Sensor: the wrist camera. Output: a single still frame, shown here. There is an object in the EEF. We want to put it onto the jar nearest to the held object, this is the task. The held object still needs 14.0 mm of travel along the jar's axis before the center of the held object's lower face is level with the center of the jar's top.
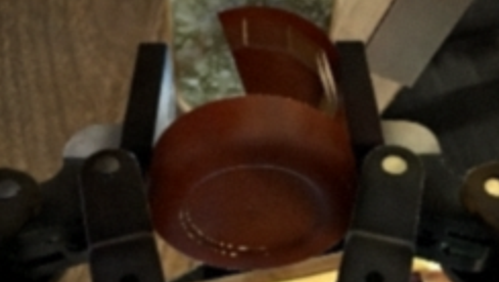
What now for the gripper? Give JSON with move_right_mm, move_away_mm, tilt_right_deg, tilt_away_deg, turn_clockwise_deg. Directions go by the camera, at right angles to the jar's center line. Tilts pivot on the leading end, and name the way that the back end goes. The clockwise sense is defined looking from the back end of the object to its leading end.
{"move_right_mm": 0.3, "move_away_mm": -4.4, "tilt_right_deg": 1, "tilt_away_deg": -3, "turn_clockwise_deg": 0}
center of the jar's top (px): [252, 112]
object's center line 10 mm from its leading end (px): [253, 205]
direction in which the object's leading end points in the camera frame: [-0.01, -0.74, 0.67]
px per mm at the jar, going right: 4.4
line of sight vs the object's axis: 48 degrees
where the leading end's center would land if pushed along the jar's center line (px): [251, 127]
